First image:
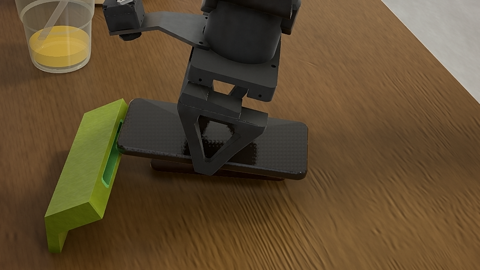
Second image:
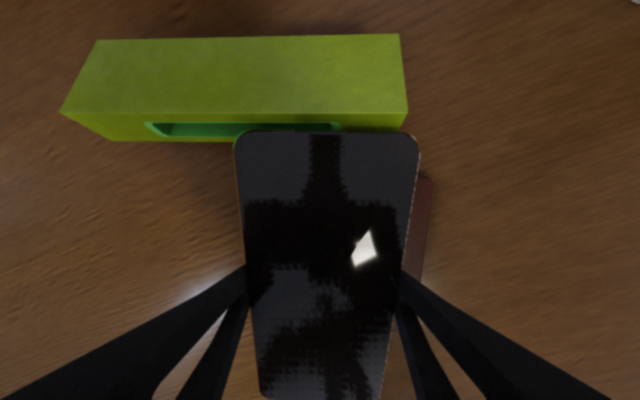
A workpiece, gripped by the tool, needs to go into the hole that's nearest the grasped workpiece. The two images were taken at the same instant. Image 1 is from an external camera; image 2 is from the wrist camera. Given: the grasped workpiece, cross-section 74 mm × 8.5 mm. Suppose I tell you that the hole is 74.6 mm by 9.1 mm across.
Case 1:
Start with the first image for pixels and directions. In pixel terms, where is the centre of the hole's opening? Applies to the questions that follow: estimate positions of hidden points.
(114, 152)
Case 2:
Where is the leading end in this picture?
(123, 123)
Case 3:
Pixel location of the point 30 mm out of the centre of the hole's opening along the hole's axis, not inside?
(146, 140)
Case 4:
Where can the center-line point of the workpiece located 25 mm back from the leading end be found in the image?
(152, 128)
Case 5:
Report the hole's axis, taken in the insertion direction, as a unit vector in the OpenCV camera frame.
[-0.89, 0.32, 0.32]
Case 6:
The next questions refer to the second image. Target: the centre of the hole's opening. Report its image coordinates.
(243, 130)
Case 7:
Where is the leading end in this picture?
(326, 130)
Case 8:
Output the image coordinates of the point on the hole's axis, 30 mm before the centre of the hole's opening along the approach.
(231, 198)
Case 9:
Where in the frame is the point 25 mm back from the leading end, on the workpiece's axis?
(324, 192)
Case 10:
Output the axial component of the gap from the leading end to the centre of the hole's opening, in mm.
1.7
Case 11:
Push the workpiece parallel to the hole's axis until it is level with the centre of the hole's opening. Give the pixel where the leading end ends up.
(326, 126)
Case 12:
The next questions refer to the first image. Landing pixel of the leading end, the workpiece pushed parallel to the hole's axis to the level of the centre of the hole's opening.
(121, 124)
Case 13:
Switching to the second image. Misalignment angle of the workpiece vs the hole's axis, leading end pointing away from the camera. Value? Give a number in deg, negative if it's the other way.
-32.7
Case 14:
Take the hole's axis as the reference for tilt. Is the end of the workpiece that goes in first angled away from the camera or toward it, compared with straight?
toward
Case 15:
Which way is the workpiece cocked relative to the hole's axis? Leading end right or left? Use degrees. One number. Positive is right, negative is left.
-8.5
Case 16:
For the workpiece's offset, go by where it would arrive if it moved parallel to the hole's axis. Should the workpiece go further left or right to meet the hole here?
left
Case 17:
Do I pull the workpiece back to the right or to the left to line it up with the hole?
left
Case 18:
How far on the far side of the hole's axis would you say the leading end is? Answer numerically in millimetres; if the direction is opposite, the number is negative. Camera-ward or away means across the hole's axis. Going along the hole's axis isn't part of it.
-12.0
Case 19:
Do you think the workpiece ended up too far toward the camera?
Yes
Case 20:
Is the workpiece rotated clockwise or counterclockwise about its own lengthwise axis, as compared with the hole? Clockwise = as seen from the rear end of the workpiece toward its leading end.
clockwise
